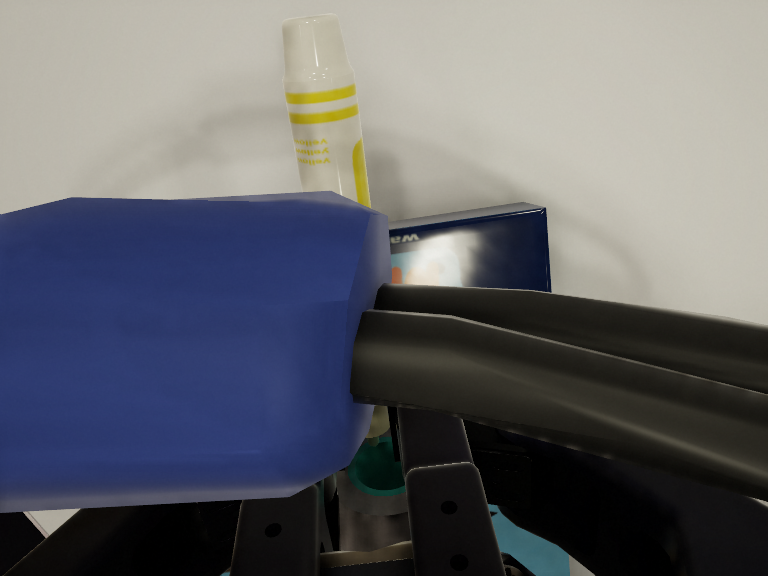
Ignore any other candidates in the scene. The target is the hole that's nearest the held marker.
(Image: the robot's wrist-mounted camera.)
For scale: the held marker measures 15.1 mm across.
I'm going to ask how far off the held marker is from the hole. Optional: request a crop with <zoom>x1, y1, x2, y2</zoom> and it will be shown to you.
<zoom>310, 370, 450, 510</zoom>
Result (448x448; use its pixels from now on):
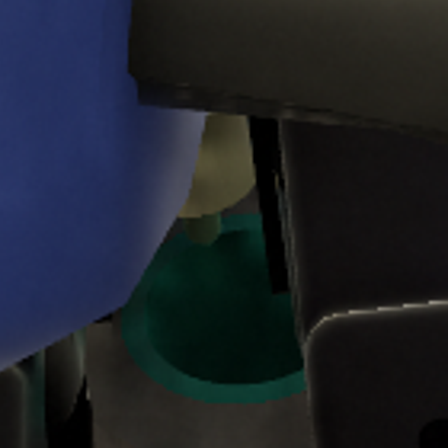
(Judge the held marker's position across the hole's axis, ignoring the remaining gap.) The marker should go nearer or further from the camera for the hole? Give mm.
Nearer, 8.3 mm.
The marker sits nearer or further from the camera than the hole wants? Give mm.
Further, 8.3 mm.
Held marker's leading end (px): (204, 240)
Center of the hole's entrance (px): (247, 302)
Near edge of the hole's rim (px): (261, 383)
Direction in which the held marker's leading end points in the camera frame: [0.11, 0.88, 0.45]
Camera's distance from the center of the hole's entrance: 16.7 cm
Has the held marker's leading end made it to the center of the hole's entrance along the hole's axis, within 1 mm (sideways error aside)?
Yes
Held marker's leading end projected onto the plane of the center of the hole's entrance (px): (204, 241)
